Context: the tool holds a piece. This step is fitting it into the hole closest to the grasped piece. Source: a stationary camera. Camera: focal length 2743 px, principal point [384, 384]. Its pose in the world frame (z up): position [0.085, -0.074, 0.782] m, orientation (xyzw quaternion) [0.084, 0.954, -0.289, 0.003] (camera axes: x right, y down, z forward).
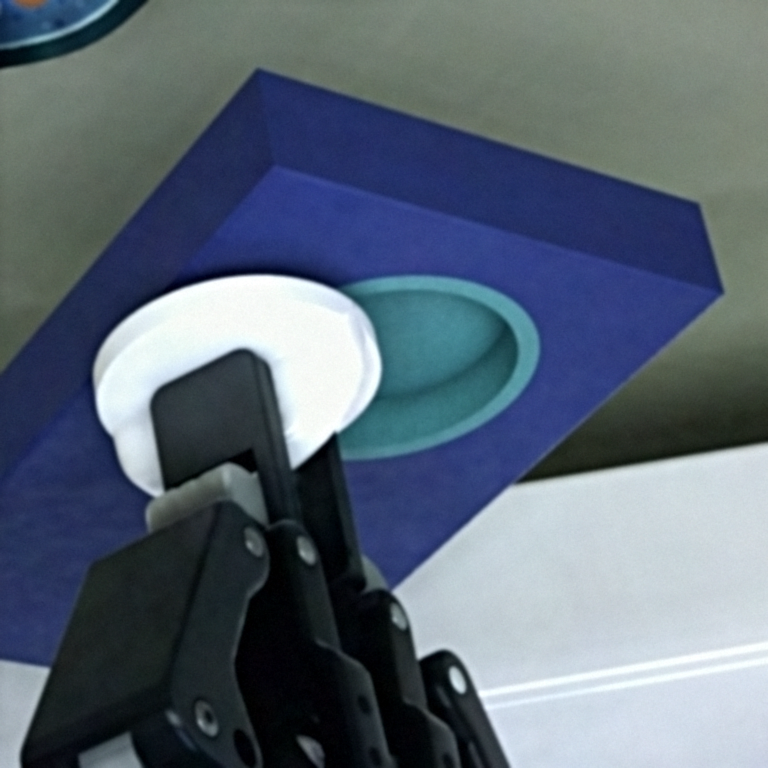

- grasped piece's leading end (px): [235, 363]
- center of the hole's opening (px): [383, 372]
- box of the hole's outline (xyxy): [246, 289, 517, 448]
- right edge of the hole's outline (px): [518, 348]
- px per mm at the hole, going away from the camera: 3.0
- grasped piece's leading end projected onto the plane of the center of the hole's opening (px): [228, 317]
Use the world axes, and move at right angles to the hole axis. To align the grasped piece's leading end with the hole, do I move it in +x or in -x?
-x
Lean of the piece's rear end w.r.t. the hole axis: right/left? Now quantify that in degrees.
1° right
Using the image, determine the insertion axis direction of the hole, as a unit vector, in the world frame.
[0.00, -1.00, 0.00]
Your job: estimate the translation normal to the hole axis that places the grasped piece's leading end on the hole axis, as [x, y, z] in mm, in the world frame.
[-26.7, 0.0, -25.5]
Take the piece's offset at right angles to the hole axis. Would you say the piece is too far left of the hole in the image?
Yes
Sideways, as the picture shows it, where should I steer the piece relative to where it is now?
Further right
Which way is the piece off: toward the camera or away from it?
Toward the camera, 26.0 mm.
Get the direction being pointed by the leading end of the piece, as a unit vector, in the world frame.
[0.01, -1.00, -0.01]
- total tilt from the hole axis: 1°
